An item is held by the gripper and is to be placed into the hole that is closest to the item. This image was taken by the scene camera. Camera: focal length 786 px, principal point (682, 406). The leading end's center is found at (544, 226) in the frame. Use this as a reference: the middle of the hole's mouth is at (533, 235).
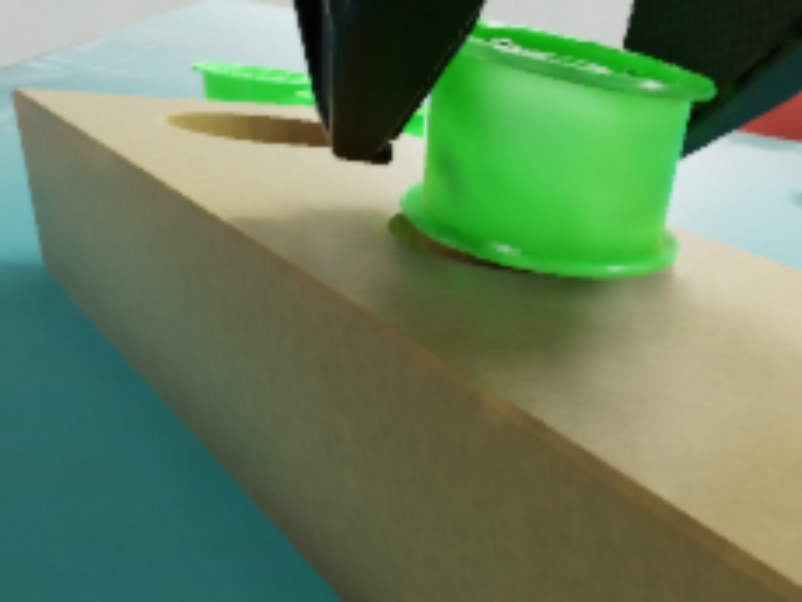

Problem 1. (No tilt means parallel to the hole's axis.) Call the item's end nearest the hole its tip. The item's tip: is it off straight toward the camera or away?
Away, by 4°.

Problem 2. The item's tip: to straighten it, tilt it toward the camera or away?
Toward, by 4°.
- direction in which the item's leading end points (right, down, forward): [-0.22, 0.86, 0.46]
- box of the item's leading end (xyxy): [400, 184, 677, 279]
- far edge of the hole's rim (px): (536, 208)
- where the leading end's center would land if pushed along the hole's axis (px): (543, 240)
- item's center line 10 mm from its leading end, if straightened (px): (552, 118)
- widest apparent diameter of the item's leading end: 282 px
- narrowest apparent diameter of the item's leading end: 82 px
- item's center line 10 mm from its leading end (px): (559, 120)

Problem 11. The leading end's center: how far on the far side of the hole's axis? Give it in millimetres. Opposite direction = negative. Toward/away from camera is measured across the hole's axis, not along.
-1.6
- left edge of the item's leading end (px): (401, 201)
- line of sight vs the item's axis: 73 degrees
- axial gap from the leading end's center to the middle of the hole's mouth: 1.4 mm

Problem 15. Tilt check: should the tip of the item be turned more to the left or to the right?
right

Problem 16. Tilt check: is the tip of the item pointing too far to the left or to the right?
left
